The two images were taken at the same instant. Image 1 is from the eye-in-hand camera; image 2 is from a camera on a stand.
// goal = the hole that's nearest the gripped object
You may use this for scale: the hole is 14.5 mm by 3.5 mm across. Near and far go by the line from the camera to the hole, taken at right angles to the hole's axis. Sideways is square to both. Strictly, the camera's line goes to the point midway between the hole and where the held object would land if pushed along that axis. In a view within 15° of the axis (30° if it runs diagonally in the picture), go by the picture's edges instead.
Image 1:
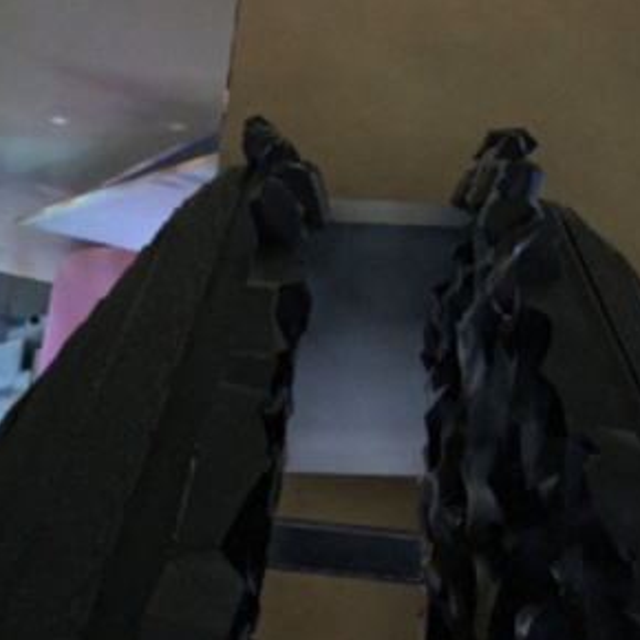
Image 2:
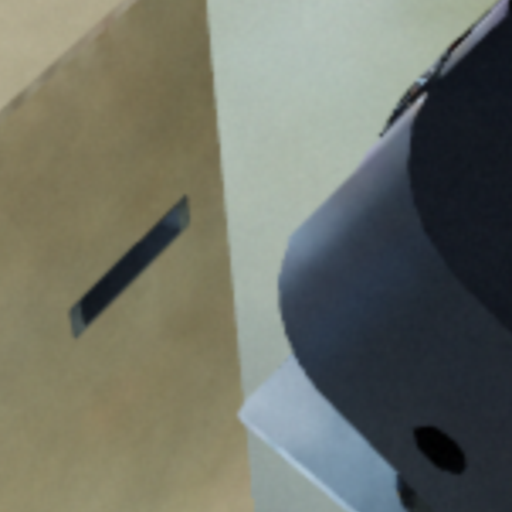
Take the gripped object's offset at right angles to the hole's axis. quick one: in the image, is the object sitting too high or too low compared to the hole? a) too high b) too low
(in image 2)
b
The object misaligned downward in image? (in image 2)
Yes
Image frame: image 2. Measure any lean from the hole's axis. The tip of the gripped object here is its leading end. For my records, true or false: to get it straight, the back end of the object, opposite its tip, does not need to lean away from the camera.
True
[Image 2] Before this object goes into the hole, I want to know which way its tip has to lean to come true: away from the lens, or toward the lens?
Away from the lens
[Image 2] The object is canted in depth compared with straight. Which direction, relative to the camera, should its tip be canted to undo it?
Away from the camera
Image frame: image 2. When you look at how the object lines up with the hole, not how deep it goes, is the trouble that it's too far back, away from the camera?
Yes
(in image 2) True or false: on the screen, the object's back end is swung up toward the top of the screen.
False
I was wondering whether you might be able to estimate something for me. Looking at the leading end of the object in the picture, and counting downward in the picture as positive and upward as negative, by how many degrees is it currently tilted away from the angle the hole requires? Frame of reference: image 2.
-11.6°
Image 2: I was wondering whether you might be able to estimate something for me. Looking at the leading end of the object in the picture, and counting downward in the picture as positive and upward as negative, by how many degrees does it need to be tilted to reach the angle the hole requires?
+11.6°
